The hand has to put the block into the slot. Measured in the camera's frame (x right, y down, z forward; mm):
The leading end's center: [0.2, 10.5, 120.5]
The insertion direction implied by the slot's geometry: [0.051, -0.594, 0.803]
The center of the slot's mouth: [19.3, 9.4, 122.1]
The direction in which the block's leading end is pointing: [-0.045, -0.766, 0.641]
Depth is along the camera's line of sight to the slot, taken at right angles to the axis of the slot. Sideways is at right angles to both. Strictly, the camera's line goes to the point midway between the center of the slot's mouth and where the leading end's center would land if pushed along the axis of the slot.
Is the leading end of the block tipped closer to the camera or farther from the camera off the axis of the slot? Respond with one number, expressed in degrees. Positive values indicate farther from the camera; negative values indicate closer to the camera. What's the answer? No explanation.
-14
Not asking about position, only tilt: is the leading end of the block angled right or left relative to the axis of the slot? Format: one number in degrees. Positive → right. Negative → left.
-5
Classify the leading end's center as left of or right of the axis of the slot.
left
